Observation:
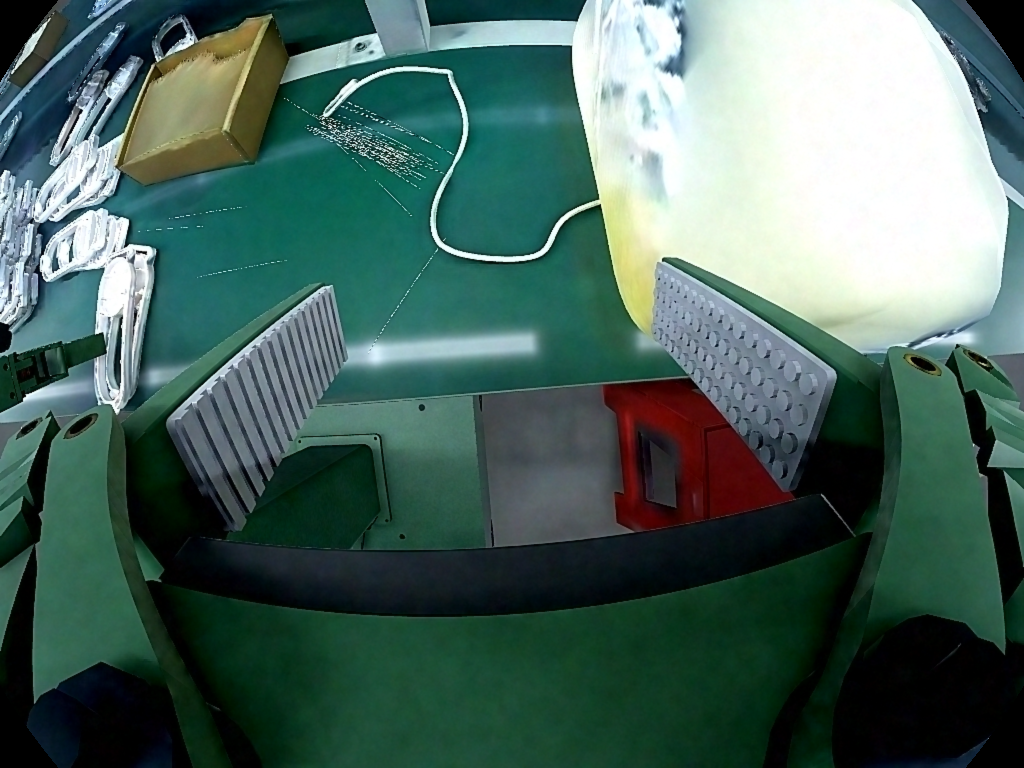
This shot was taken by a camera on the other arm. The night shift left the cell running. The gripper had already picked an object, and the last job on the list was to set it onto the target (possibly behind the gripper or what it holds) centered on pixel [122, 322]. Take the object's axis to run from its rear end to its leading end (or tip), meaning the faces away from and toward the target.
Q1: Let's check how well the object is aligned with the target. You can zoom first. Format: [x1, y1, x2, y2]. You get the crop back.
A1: [0, 100, 340, 440]
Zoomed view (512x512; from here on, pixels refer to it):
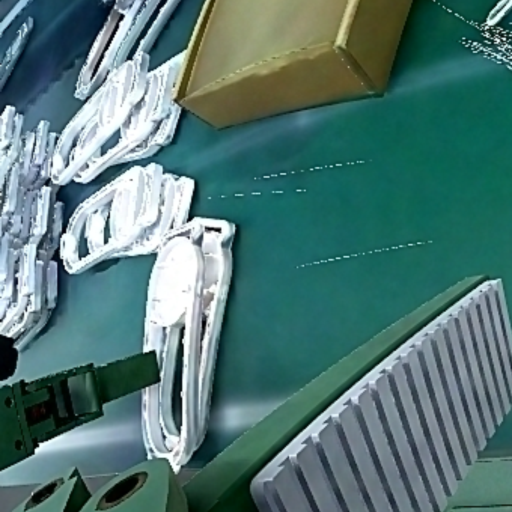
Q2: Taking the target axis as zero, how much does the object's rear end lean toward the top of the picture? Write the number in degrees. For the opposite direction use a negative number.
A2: 4
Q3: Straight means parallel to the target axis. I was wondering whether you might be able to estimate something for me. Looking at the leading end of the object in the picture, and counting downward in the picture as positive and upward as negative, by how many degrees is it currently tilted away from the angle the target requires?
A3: +4°
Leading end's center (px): (178, 350)
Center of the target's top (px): (184, 335)
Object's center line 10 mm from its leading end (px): (168, 349)
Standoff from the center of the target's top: 5.4 mm
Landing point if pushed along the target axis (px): (183, 351)
